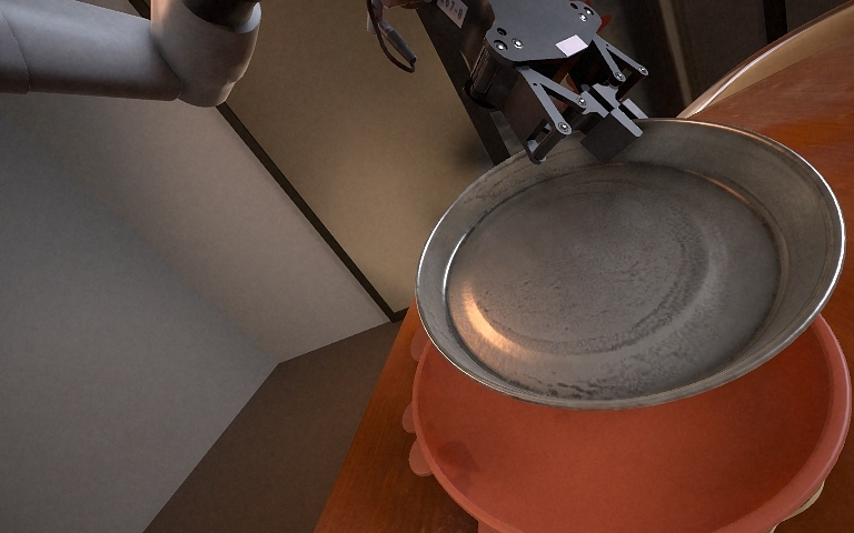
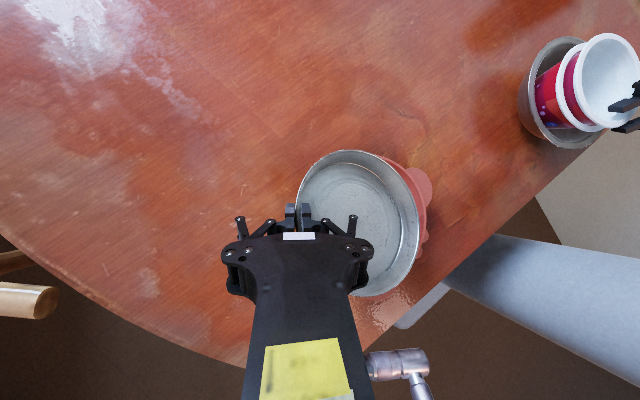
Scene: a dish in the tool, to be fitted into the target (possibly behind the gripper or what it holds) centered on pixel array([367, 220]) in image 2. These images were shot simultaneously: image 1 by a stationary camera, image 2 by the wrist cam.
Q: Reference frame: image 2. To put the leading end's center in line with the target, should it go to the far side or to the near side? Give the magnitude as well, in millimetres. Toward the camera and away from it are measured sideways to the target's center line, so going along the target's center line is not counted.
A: 25.6 mm to the far side
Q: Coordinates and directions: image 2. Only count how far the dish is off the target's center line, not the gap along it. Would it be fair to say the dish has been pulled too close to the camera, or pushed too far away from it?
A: pulled
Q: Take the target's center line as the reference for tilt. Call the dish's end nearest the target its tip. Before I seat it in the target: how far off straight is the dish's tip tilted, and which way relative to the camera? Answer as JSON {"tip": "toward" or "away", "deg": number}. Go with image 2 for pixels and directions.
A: {"tip": "toward", "deg": 8.1}
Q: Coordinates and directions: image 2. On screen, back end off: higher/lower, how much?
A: Higher, 17.2°
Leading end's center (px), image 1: (565, 258)
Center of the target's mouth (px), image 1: (552, 334)
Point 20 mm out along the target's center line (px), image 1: (534, 303)
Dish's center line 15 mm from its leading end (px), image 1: (557, 237)
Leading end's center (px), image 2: (353, 221)
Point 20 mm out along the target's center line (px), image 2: (374, 223)
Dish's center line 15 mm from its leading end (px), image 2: (361, 218)
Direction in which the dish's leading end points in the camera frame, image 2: [-0.41, 0.22, 0.89]
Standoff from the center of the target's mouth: 24.6 mm
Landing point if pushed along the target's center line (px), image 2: (345, 218)
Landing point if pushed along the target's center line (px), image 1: (583, 297)
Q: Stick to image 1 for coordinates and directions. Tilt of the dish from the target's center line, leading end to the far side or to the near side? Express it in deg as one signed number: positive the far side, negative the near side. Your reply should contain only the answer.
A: 18.9
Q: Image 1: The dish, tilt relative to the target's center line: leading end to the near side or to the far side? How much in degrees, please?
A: 18.9 deg to the far side
